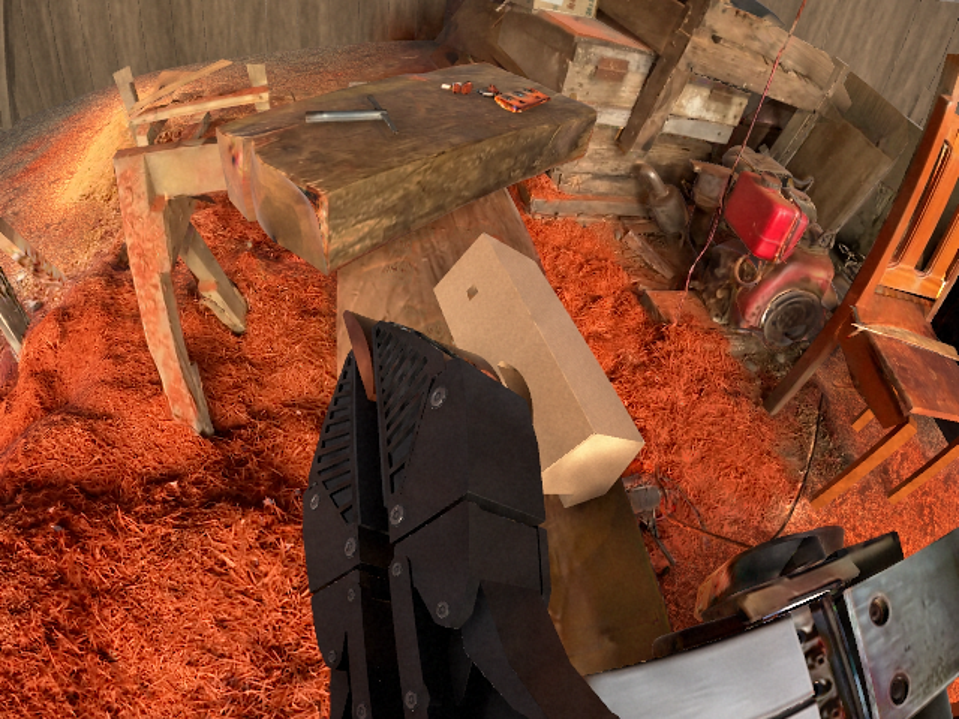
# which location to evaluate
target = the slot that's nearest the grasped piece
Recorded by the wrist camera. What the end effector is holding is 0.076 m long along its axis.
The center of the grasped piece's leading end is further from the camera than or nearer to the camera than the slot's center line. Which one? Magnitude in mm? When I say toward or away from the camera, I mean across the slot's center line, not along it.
6.2 mm nearer
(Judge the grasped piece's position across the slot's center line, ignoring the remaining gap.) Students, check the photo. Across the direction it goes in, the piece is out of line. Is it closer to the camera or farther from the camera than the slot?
Closer
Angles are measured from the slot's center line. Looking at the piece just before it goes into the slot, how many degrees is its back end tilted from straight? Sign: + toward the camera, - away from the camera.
+9°
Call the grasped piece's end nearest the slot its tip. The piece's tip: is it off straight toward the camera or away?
Away, by 9°.
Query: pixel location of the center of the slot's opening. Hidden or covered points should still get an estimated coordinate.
(518, 389)
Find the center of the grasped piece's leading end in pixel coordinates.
(495, 384)
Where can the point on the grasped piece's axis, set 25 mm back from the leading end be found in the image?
(459, 374)
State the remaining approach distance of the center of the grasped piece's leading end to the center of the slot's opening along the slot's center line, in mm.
21.8 mm
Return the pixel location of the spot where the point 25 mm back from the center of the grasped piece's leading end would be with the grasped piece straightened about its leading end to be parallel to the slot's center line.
(452, 372)
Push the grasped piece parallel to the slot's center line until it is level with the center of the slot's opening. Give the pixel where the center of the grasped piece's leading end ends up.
(527, 393)
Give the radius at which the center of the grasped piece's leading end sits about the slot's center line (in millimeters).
6.3
